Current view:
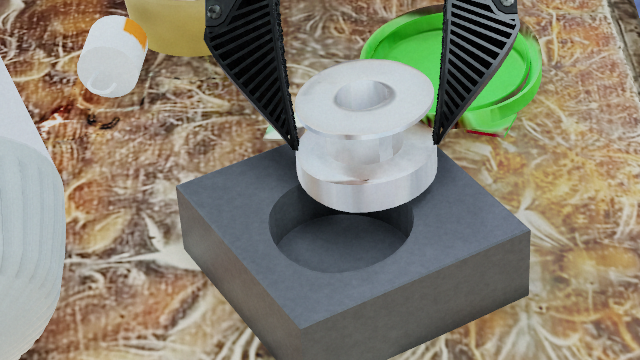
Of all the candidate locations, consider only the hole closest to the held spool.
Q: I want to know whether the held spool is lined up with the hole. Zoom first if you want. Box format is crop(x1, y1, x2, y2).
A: crop(190, 0, 540, 350)
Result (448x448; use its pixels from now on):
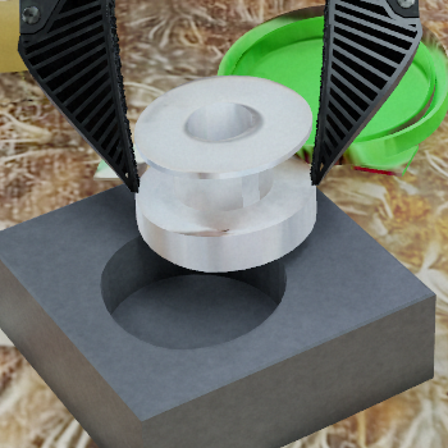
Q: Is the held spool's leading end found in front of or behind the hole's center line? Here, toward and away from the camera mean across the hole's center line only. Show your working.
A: Leading end at [223, 217], hole at [190, 284]
Gap along the axis ≈ 4.8 mm
Pushed straight in, it lands at [223, 230]
Its miss has a component of 51.7 px away from the viewer
Scale that way ≈ 2.22 px/mm
Offset = 51.7 / 2.22 = 23.3 mm
So: Behind
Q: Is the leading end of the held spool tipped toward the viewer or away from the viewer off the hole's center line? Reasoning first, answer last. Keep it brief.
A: If it were straight, the held spool would be seen about 53° from end-on
It's seen about 57° from end-on
Its tail end leans 57 - 53 = 4° away from the viewer, so its leading end points toward the viewer
So: Toward
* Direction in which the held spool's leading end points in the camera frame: [0.05, 0.83, 0.55]
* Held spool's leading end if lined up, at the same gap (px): [189, 270]
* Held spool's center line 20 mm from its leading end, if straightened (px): [220, 159]
